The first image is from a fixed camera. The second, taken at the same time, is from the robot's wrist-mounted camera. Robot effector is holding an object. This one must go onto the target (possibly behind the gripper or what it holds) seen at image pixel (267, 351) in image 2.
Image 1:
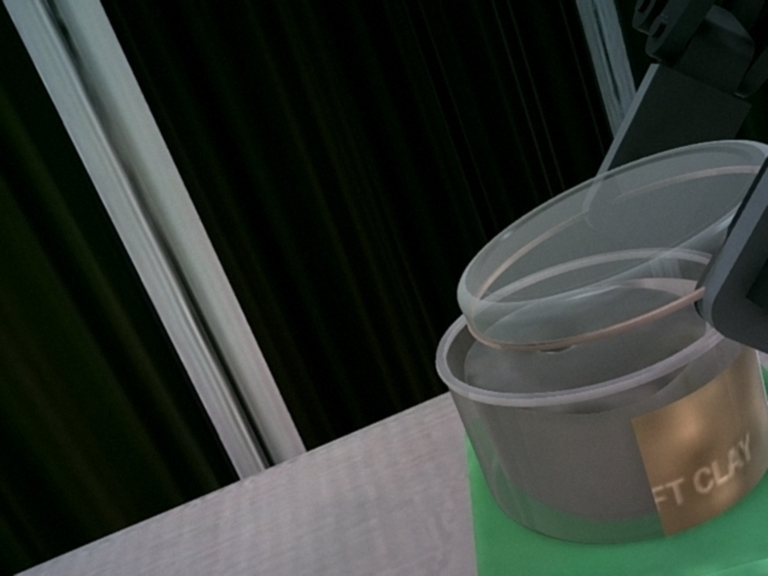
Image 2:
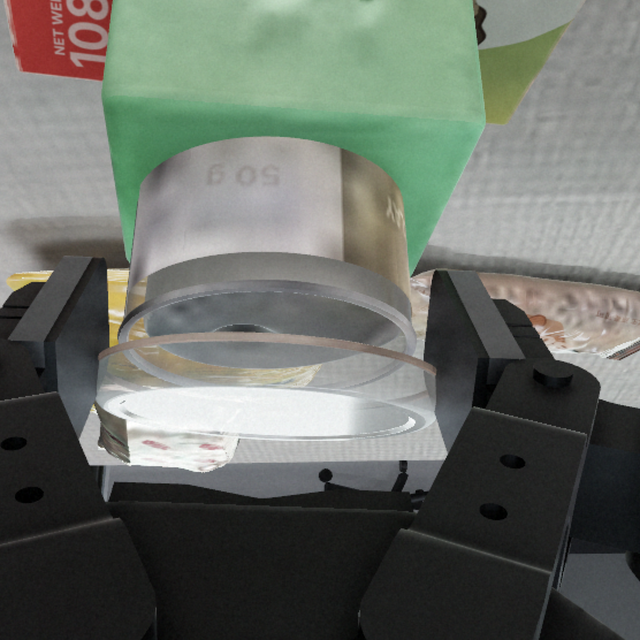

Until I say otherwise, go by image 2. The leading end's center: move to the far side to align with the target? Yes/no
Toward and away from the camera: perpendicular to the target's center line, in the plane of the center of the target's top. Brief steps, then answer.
Image 2: leading end at x=268, y=374, target at x=267, y=351
Image 1: leading end at x=621, y=254, target at x=579, y=312
Let g be the gap along the axis, d the offset away from image 2's camera, and s the offset to the right in image 2
s ≈ 0.3 mm
In image 2 it looks 4.2 mm out along the axis: 0.93 g + 0.36 d = 4.2
In image 1 it looks 10.3 mm across the axis (right is positive): -0.99 d + 0.16 s = 10.3
Solving: g = 8.5 mm, d = -10.4 mm
Final answer: Yes
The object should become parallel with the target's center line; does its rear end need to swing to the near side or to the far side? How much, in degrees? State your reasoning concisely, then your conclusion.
If it were straight, the object would be seen about 70° from end-on
It's seen about 78° from end-on
Its rear end leans 78 - 70 = 8° to the far side, so its leading end points to the near side
Final answer: Near side, 8 degrees
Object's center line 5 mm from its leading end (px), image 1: x=610, y=231
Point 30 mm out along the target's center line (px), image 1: x=535, y=166
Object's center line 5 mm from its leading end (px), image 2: x=267, y=401
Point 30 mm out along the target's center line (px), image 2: x=265, y=504
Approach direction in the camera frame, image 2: [0.01, -0.90, 0.44]
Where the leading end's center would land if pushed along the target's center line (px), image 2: x=269, y=332
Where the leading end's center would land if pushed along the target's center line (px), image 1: x=632, y=295
